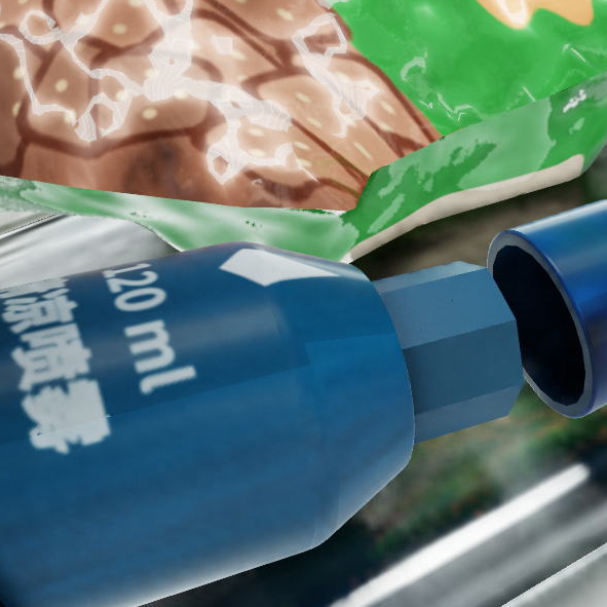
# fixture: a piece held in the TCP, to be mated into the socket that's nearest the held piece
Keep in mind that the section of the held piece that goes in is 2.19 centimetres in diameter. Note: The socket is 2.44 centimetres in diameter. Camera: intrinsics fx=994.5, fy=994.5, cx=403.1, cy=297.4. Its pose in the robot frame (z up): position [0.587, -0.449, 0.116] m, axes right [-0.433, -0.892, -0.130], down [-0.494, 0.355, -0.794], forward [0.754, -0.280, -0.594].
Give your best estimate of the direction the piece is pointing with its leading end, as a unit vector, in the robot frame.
[-0.02, -0.99, -0.15]

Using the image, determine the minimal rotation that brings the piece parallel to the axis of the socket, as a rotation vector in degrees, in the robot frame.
[-9, 0, 1]

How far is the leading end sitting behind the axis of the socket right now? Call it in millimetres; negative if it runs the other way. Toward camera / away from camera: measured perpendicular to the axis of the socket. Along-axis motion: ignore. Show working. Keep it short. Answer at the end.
Leading end at [483, 337], socket at [536, 325]
Gap along the axis ≈ 7.5 mm
Pushed straight in, it lands at [527, 318]
Its miss has a component of 5.7 px away from the viewer
Scale that way ≈ 2.63 px/mm
Offset = 5.7 / 2.63 = 2.2 mm
Answer: 2.2

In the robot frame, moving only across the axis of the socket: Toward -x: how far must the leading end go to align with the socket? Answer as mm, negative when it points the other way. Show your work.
Move toward the bottom of the picture ≈ 1.5 mm, along [-0.68, 0.00, -0.74]
Move away from the viewer ≈ -2.1 mm, along [0.74, 0.00, -0.68]
x: 1.5 × -0.68 + -2.1 × 0.74 = -2.6 mm
Answer: 2.6

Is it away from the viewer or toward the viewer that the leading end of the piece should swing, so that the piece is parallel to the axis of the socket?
toward

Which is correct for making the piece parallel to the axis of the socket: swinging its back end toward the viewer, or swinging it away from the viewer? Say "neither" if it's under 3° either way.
away

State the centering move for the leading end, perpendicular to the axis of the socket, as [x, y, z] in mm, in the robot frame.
[-2.6, 0.0, 0.4]

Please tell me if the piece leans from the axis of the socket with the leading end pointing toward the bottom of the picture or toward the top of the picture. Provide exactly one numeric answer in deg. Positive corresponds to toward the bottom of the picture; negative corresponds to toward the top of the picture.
7

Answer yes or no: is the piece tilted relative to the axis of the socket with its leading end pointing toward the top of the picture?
no

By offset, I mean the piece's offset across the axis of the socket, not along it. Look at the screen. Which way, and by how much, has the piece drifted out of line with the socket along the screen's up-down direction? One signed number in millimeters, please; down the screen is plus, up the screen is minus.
-1.5 mm

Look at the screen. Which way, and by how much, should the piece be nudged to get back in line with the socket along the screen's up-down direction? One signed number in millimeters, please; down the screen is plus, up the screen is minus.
+1.5 mm
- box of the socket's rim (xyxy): [493, 245, 584, 404]
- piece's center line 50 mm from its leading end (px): [137, 429]
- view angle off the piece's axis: 65°
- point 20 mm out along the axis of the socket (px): [413, 377]
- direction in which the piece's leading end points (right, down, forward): [0.91, -0.22, 0.35]
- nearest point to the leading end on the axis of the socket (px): [491, 344]
